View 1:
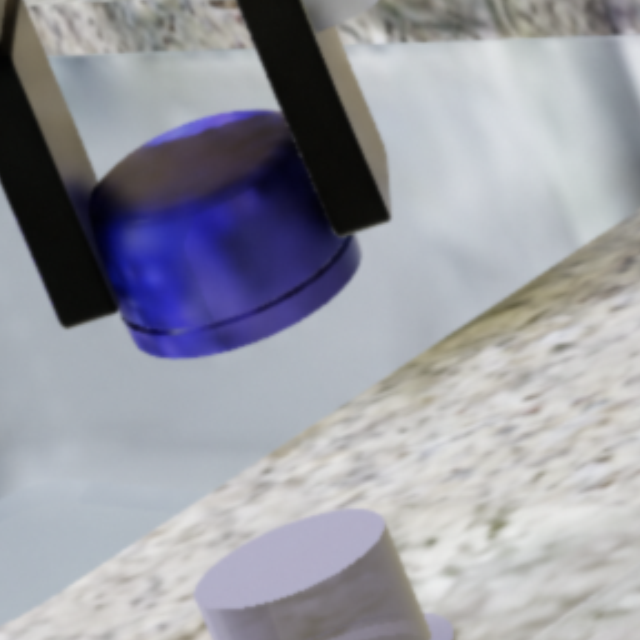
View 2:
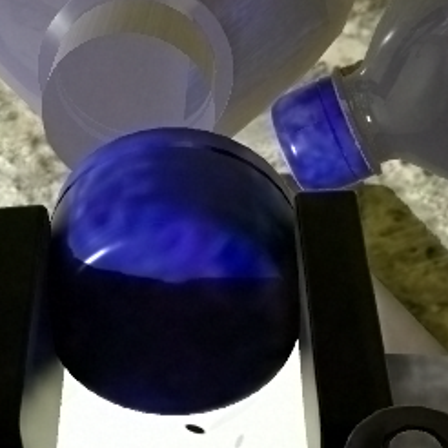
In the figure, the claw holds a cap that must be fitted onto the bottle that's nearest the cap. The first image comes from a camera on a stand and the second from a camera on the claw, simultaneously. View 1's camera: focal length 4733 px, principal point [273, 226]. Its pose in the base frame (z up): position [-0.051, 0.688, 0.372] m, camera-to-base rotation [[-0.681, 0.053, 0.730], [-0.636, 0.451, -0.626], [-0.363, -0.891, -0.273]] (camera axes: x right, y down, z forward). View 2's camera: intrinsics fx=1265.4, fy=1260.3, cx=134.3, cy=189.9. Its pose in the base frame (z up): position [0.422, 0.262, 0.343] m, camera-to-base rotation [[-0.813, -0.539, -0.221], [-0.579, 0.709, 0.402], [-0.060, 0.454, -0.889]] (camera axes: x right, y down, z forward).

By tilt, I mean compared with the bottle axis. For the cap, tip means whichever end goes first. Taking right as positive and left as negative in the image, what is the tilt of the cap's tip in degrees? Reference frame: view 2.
-2.0°
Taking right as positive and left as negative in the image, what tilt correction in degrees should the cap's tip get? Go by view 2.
2.0°
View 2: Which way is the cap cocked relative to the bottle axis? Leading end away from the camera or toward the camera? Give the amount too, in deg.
toward, 6.8°
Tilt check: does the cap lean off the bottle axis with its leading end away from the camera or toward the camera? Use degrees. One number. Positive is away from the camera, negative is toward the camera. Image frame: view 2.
-6.8
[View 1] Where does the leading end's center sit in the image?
[246, 292]
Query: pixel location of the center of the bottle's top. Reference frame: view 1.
[289, 557]
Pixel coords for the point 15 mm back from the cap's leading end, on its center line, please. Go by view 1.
[202, 189]
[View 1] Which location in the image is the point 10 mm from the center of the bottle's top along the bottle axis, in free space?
[260, 488]
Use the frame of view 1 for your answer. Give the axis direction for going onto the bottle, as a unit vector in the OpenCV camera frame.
[0.36, 0.89, 0.27]
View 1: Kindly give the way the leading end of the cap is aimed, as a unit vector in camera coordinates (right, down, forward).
[0.35, 0.85, 0.39]
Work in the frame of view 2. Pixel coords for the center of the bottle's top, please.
[127, 114]
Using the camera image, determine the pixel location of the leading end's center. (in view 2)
[174, 231]
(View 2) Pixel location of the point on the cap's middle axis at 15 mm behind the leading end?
[172, 307]
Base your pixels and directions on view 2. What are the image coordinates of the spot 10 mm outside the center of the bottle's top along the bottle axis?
[123, 142]
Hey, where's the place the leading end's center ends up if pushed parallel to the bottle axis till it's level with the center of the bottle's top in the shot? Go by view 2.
[181, 117]
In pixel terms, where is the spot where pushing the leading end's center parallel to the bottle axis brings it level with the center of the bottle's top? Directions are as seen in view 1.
[348, 540]
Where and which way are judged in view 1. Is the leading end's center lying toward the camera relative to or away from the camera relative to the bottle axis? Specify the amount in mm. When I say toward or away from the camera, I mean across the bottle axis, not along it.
toward, 2.4 mm
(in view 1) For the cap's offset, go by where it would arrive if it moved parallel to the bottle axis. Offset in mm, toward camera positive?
2.4 mm
